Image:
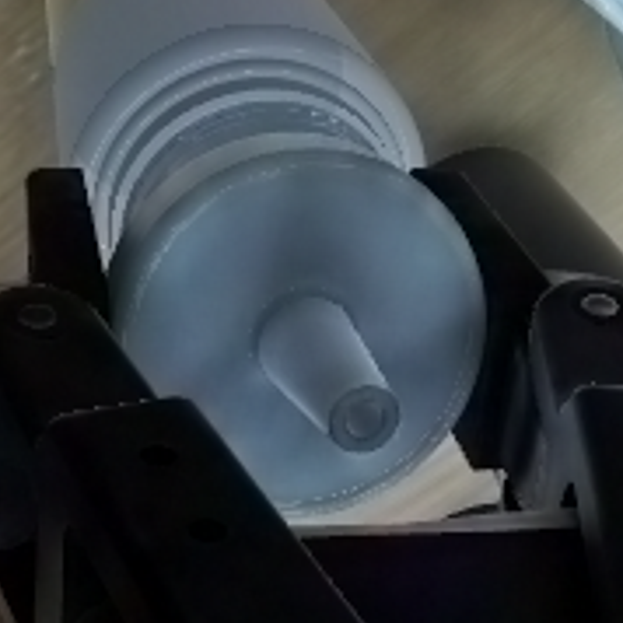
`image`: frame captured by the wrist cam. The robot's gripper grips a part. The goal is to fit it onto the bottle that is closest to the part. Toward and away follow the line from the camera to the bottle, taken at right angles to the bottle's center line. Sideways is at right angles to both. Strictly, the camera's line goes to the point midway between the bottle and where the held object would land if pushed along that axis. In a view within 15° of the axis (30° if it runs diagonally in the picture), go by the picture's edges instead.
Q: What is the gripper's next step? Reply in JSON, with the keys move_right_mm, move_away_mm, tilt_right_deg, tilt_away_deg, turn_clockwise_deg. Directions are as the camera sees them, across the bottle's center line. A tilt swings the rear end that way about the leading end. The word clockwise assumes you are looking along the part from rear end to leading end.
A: {"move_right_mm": 1.0, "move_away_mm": 2.5, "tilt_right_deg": -6, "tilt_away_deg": 11, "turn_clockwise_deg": 0}
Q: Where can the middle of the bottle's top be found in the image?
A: (267, 251)
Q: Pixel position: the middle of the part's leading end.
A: (283, 314)
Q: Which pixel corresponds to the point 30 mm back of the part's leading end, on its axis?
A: (355, 405)
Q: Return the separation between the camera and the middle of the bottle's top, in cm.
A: 16.9 cm
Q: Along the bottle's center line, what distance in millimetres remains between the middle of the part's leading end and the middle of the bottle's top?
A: 19.9 mm
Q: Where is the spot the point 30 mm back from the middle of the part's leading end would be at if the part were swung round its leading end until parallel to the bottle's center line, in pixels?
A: (341, 472)
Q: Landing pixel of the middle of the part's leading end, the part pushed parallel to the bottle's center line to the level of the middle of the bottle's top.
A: (253, 237)
